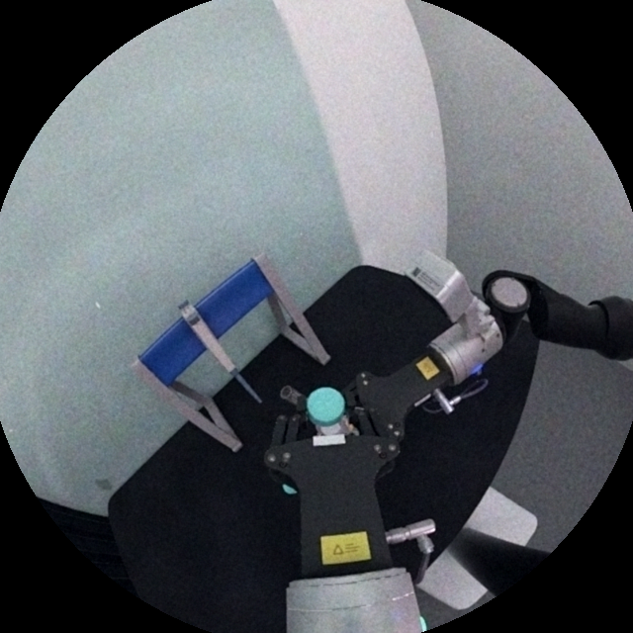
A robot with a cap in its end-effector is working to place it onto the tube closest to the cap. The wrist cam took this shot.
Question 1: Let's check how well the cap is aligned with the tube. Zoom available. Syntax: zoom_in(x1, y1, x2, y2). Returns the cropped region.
zoom_in(270, 340, 370, 440)
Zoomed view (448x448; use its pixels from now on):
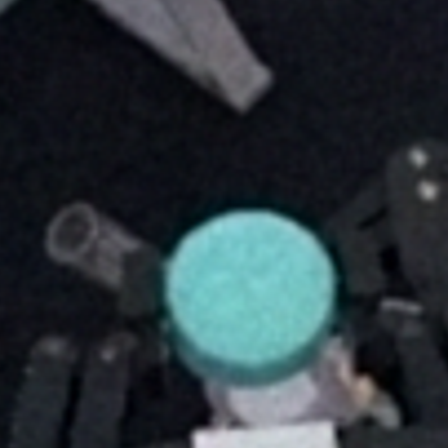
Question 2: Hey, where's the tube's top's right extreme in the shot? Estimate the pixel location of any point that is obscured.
[326, 365]
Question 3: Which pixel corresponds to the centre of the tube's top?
[264, 372]
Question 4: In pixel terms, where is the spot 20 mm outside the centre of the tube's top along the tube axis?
[243, 345]
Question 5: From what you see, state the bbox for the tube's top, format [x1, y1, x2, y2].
[205, 316, 325, 430]
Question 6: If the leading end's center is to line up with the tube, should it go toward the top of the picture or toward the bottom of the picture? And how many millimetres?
4 mm down
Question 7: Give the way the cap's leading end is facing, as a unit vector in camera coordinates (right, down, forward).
[0.03, 0.69, 0.73]
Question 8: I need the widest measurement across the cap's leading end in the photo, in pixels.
169
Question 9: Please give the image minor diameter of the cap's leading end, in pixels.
153
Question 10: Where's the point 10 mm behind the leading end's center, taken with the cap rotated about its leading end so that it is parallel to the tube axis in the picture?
[236, 292]
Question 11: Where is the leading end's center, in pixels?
[249, 310]
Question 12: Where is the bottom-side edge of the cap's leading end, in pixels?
[251, 389]
